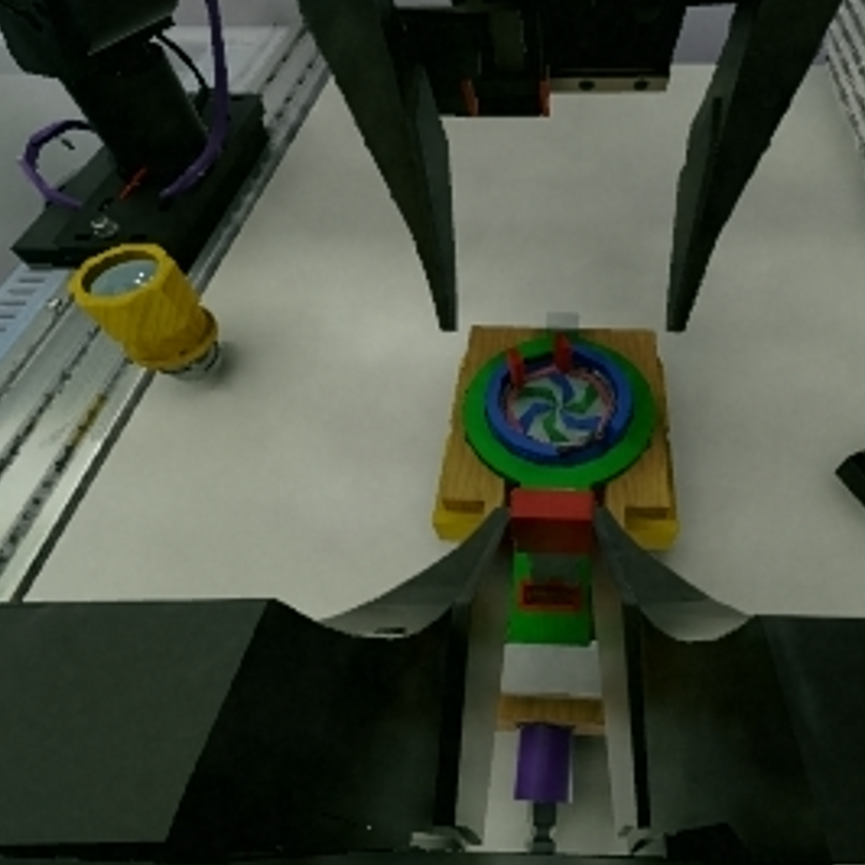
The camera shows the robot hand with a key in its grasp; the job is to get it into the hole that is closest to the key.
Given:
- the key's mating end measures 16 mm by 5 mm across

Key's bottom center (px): [555, 583]
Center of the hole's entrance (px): [550, 595]
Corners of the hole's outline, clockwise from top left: [526, 585], [575, 587], [575, 605], [525, 603]
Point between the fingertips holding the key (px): [552, 502]
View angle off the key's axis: 23°
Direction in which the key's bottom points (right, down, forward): [0.03, 0.56, 0.83]
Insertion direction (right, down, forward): [0.01, 0.51, 0.86]
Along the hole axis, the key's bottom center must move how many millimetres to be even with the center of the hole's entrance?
Can't tell exactly at this size: roughly 0 to 12 mm. A closer look would settle it.
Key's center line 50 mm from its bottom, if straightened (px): [556, 516]
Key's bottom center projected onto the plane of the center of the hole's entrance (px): [555, 589]
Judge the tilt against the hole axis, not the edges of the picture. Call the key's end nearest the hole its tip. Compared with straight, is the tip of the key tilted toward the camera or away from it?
The tip is tilted 3° toward the camera.
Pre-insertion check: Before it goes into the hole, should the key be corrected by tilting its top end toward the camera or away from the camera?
Its top end should be tilted 3° toward the camera.
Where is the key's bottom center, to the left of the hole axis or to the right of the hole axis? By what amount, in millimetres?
Right, 1.9 mm
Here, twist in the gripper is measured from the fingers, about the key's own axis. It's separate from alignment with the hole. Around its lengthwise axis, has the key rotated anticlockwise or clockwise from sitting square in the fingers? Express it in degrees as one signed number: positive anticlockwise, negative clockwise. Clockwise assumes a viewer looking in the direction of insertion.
-1
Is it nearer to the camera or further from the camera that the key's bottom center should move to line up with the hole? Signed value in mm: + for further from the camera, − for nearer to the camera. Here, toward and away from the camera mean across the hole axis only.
-2.3
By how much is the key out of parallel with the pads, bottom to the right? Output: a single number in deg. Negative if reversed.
0
